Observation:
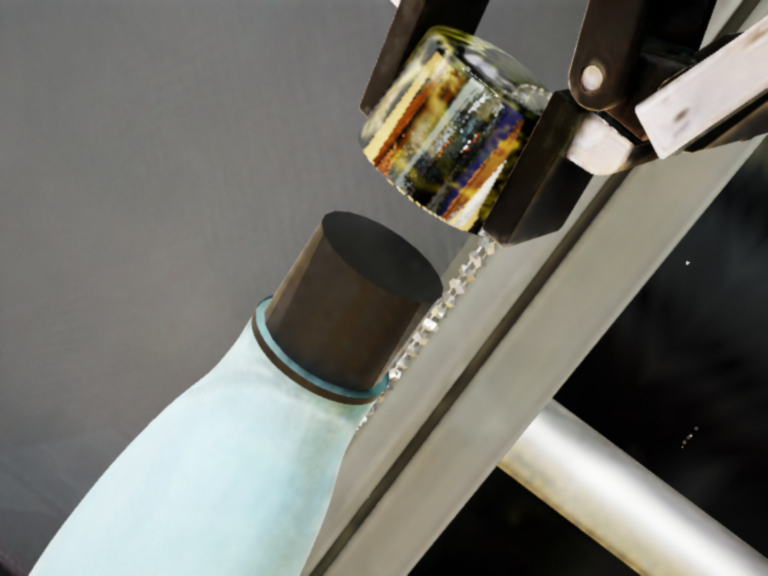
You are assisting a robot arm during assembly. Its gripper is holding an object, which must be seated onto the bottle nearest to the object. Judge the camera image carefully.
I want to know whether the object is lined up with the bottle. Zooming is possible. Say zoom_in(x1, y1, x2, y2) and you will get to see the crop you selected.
zoom_in(210, 30, 610, 430)
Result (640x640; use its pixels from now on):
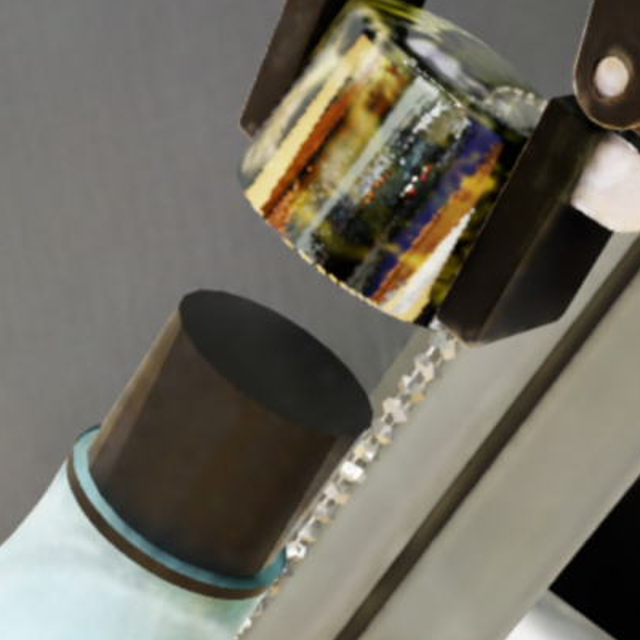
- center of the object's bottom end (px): [347, 243]
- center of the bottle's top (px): [278, 359]
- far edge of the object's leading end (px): [367, 213]
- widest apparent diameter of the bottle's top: 226 px
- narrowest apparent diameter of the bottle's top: 87 px
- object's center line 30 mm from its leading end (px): [476, 71]
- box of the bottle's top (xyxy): [178, 289, 374, 435]
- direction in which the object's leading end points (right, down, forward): [-0.56, 0.73, 0.38]
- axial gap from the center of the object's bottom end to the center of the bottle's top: 20.9 mm
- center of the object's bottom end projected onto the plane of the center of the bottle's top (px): [273, 355]
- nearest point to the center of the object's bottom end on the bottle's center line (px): [353, 247]
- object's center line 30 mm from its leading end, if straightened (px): [465, 65]
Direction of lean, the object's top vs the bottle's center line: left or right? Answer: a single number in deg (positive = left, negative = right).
-3
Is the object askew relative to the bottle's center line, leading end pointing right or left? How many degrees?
left, 3°
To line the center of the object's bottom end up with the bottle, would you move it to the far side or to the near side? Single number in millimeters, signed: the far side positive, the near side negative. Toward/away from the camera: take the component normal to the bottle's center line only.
-0.2
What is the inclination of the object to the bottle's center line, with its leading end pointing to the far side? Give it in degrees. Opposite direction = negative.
-1
